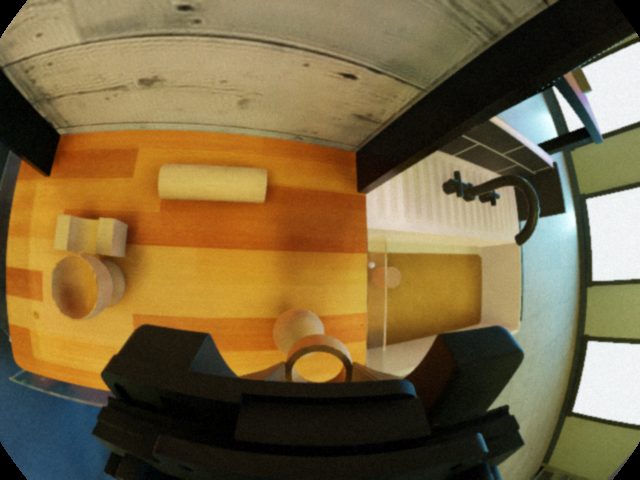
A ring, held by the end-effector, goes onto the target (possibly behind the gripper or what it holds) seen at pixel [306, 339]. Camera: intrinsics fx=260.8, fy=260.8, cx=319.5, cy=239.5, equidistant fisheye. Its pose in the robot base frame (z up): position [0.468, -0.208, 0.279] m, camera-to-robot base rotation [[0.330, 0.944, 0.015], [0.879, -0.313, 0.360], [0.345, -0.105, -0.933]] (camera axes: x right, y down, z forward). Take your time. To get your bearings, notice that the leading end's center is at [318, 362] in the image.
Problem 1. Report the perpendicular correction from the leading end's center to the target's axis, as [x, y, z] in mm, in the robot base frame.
[-8.2, 2.9, 0.0]
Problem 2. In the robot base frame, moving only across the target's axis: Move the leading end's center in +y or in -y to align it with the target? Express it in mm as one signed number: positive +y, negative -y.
2.9
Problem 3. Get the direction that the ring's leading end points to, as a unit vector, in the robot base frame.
[-0.04, 0.37, -0.93]
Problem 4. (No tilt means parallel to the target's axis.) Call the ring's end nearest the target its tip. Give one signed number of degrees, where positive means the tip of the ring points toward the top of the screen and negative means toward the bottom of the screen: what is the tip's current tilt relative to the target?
10
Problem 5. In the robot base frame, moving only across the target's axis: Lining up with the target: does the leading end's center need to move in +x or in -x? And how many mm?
-x, 8.2 mm
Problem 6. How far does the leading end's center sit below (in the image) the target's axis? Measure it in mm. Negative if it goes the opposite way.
8.7
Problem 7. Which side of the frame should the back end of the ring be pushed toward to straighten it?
Right
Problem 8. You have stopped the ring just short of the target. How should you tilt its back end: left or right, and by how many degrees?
Right, 19°
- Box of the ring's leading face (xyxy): [286, 334, 350, 387]
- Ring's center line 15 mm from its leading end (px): [318, 374]
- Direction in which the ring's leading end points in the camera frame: [-0.01, -0.06, 1.00]
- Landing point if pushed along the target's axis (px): [306, 350]
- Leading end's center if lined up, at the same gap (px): [318, 349]
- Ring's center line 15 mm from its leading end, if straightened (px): [327, 370]
